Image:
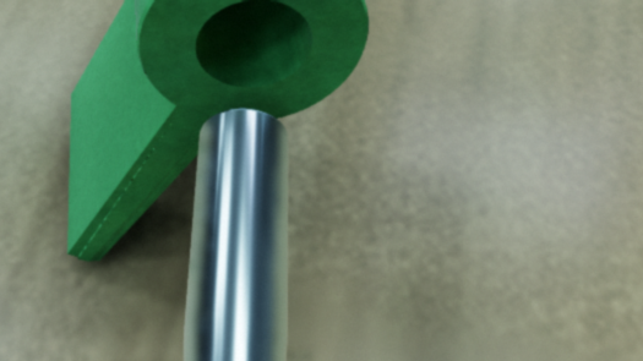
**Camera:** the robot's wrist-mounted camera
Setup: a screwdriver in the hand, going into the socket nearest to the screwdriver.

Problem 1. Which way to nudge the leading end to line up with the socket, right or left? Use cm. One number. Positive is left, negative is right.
-0.28

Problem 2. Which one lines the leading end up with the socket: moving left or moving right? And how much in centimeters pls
right, 0.28 cm

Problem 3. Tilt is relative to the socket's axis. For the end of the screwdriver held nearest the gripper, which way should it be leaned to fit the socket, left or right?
right

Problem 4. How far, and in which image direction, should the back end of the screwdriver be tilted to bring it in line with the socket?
8° to the right

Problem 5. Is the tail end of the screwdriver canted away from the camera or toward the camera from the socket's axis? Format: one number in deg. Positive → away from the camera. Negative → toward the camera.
1

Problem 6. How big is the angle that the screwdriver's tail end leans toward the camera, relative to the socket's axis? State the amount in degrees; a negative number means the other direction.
-1

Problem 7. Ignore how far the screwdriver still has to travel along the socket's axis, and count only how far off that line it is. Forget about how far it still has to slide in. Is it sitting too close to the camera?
No

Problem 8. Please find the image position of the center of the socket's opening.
(254, 46)

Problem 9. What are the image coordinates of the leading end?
(244, 135)

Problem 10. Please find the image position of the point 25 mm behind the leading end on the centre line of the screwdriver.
(237, 322)

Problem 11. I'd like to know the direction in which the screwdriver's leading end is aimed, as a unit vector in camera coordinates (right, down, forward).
[0.02, -0.84, 0.54]

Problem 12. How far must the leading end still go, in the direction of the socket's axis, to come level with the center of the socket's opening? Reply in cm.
1.04 cm

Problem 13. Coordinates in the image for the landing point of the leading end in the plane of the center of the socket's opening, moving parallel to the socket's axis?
(235, 74)

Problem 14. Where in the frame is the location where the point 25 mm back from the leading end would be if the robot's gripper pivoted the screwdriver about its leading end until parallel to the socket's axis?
(268, 317)
